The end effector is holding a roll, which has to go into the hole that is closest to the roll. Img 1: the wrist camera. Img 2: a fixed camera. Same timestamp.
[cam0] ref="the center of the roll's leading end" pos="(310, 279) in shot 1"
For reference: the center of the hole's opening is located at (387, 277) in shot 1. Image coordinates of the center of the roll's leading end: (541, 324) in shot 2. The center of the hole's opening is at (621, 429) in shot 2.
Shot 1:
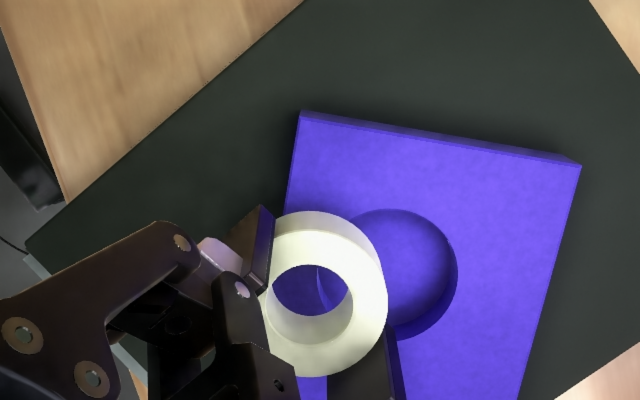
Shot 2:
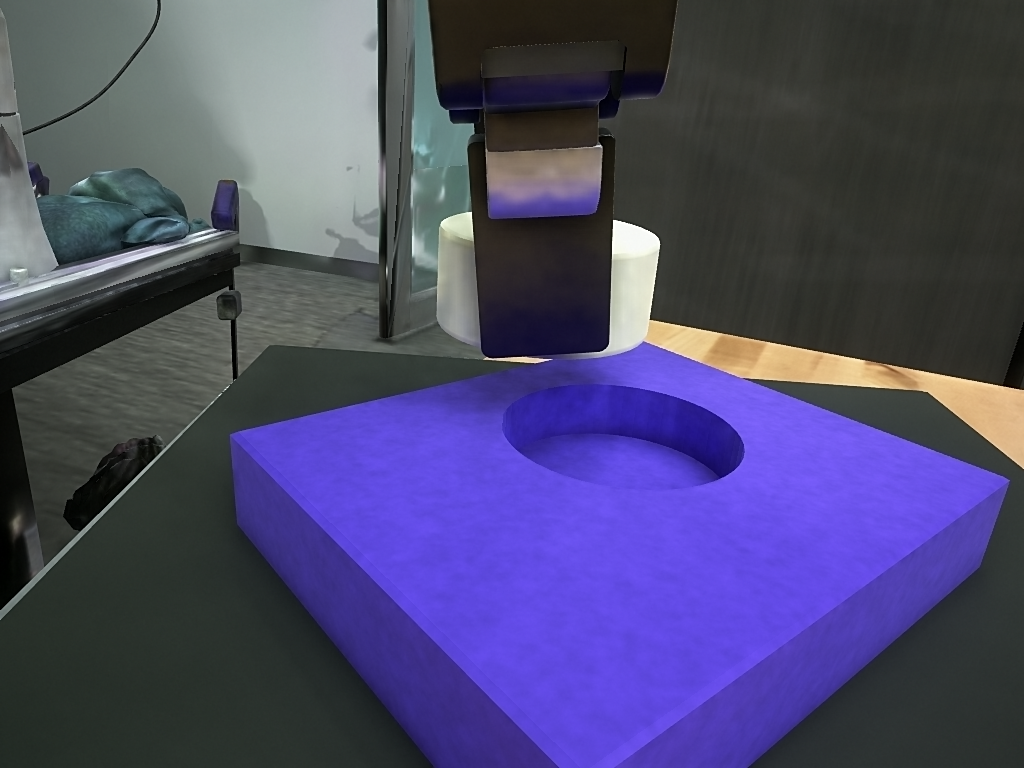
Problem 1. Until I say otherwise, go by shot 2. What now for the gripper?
Move the roll 1.79 cm to the right and 1.75 cm toward the viewer. Then guide it straight in.
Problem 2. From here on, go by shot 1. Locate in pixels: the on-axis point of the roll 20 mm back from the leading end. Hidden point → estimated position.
(308, 306)
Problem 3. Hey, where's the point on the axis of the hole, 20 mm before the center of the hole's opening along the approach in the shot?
(393, 301)
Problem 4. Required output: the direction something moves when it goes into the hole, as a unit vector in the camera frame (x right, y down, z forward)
[0.01, -0.25, 0.97]
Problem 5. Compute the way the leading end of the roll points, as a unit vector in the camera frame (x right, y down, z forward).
[0.01, -0.25, 0.97]
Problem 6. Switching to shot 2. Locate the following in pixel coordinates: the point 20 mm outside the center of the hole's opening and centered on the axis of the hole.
(634, 330)
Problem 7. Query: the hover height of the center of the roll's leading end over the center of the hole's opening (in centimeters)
1.40 cm
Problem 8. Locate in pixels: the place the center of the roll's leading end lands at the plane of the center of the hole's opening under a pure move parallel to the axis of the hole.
(536, 386)
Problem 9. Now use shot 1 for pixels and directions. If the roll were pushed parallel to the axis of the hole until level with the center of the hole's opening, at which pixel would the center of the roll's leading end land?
(311, 263)
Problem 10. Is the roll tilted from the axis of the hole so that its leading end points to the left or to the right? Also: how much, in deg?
0°
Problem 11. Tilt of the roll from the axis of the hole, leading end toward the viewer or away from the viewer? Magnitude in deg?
0°
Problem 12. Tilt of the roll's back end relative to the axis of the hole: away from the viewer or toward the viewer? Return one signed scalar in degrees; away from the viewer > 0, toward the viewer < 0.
0
